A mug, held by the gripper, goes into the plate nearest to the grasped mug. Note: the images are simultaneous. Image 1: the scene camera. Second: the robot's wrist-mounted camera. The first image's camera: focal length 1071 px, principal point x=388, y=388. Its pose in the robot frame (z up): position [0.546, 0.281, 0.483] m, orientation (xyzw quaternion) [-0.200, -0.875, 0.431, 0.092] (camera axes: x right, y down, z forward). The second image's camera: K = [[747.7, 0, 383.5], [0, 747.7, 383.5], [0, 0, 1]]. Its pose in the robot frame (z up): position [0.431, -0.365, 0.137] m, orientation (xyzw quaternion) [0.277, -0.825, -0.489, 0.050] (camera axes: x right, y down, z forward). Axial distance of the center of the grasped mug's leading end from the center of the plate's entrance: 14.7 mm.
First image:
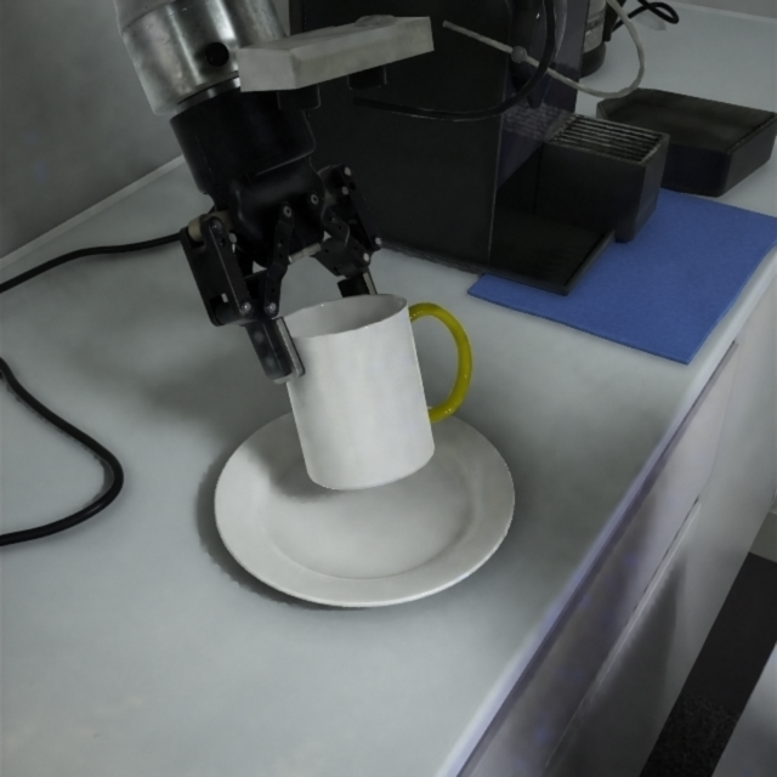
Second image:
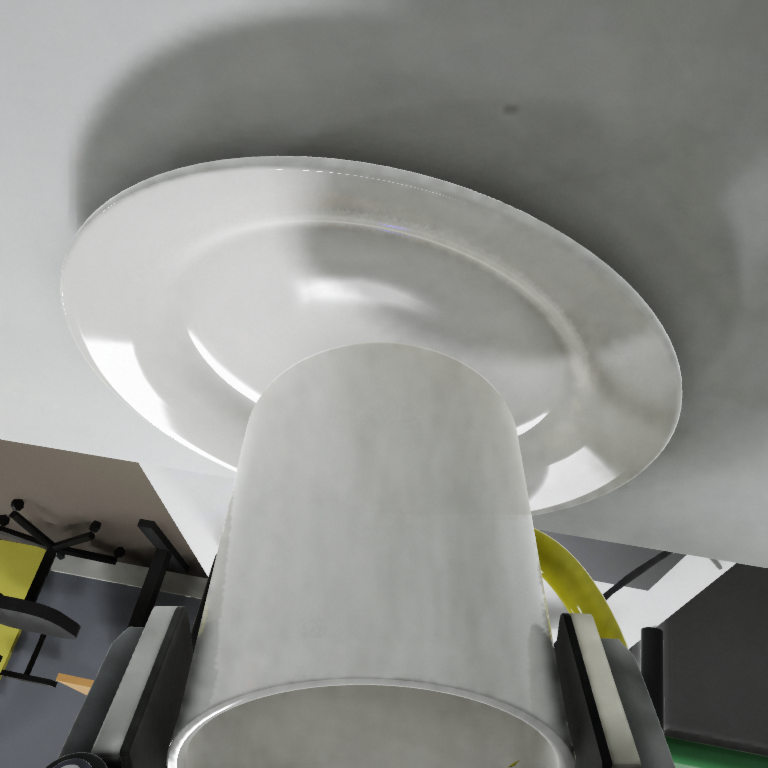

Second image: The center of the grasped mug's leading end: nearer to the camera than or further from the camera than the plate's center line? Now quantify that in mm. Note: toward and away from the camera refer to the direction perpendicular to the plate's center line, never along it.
1.7 mm nearer
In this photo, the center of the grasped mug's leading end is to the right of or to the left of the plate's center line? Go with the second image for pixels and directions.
Right
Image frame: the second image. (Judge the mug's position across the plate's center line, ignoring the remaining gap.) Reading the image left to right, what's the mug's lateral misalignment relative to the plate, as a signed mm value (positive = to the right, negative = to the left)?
+9.5 mm
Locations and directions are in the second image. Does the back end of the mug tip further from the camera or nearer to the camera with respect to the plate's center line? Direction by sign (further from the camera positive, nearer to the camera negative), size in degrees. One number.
-20
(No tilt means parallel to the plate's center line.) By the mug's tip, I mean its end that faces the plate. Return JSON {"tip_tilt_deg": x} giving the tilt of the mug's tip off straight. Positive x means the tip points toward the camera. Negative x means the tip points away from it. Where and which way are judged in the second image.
{"tip_tilt_deg": -20}
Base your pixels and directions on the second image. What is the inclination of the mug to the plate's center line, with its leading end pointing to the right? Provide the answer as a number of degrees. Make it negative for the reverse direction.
-7
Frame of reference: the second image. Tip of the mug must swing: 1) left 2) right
2
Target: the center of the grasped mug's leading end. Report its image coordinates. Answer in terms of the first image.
x=371, y=462
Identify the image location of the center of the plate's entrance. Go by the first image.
x=364, y=489
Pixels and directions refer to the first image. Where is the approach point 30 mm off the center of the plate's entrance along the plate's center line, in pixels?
x=363, y=453
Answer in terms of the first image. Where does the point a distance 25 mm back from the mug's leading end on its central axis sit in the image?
x=364, y=426
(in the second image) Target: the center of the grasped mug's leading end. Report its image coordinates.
x=381, y=444
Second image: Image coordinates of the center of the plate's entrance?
x=360, y=399
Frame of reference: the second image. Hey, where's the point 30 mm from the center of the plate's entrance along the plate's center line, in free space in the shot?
x=339, y=485
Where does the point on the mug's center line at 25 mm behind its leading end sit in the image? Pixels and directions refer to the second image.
x=379, y=507
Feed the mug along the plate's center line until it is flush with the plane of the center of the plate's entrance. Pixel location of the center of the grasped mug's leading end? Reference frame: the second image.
x=390, y=403
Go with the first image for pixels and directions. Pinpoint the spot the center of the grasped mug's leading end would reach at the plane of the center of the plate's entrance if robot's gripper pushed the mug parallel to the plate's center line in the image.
x=372, y=479
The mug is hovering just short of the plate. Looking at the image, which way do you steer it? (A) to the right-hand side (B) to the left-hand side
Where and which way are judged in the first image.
B
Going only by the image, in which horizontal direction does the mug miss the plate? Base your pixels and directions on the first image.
Rightward
